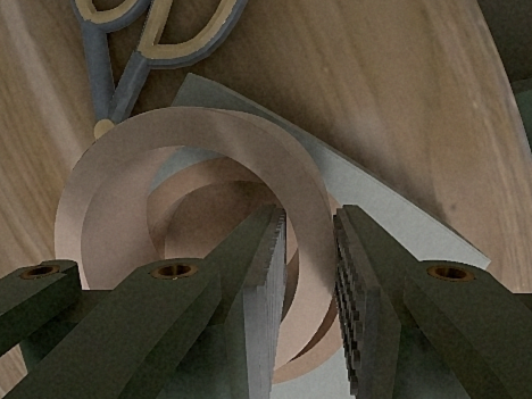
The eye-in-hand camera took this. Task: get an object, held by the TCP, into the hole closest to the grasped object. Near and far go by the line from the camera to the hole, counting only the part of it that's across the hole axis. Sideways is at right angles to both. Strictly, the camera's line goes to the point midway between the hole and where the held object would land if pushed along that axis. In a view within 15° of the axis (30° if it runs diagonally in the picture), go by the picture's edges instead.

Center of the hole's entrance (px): [239, 284]
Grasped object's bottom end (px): [221, 218]
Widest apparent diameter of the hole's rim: 204 px
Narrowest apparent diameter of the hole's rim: 186 px
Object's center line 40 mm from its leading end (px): [192, 252]
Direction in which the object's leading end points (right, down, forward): [0.03, -0.40, 0.92]
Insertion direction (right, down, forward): [0.02, -0.41, 0.91]
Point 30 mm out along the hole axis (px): [225, 320]
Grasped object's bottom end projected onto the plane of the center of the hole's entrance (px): [222, 217]

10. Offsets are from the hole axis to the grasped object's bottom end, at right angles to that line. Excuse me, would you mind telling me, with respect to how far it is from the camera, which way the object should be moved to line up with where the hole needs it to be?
Farther from the camera

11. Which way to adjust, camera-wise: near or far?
Far.
